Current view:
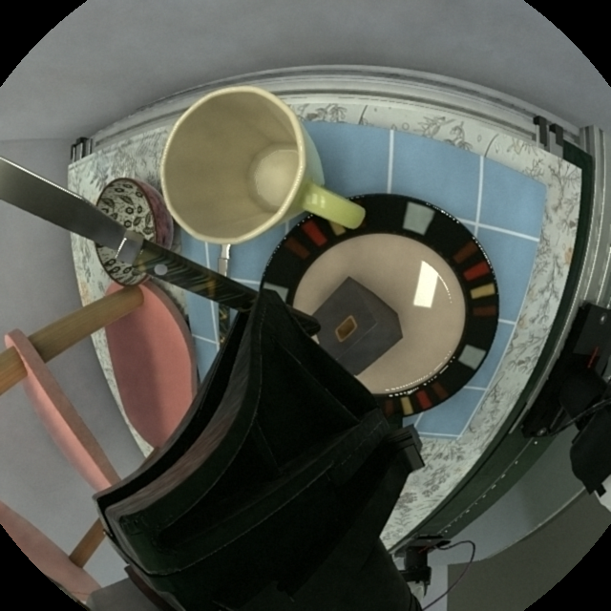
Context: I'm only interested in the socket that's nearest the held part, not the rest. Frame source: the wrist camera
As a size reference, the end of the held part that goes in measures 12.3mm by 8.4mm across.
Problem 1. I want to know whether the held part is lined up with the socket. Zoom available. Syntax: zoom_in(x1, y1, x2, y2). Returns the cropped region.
zoom_in(280, 280, 380, 380)
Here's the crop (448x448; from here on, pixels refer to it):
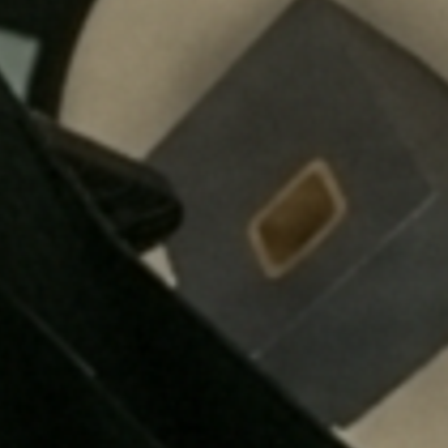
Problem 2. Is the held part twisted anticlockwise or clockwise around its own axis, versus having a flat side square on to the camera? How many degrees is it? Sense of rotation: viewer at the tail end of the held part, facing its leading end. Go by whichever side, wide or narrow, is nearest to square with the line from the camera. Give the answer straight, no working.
Clockwise, 33.8°
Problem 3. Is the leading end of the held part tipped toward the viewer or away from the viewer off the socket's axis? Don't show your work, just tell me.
Away
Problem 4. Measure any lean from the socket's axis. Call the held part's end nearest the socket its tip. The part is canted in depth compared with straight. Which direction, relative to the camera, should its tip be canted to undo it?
Toward the camera
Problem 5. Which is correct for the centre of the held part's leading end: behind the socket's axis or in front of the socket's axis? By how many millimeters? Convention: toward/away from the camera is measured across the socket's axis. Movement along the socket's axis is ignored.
Behind, 2.7 mm
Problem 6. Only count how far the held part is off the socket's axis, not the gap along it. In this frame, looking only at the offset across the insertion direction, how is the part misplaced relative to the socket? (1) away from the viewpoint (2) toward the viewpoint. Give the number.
1
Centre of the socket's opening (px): (296, 219)
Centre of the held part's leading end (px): (161, 221)
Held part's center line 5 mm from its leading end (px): (140, 212)
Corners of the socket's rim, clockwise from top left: (254, 225), (315, 166), (340, 213), (275, 273)
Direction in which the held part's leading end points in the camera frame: [0.62, 0.31, 0.72]
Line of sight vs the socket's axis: 46.1°
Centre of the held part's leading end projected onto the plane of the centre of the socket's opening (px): (263, 264)
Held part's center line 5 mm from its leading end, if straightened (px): (136, 210)
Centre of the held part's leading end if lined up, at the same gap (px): (195, 172)
